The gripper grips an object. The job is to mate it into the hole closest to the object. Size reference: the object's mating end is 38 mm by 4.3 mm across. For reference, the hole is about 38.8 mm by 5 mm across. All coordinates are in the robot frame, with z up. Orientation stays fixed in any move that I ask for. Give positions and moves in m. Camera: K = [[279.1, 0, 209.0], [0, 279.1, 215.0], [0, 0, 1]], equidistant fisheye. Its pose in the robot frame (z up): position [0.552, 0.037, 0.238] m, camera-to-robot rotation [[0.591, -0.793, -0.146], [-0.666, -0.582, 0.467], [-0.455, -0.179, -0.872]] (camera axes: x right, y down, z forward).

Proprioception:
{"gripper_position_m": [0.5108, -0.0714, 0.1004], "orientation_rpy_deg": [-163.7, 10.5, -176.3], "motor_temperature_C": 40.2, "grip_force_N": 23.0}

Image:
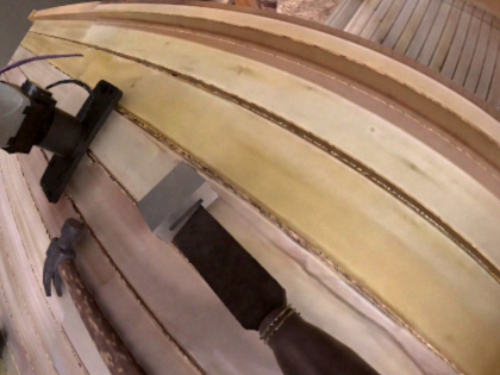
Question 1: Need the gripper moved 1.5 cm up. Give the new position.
[0.5108, -0.0714, 0.1154]
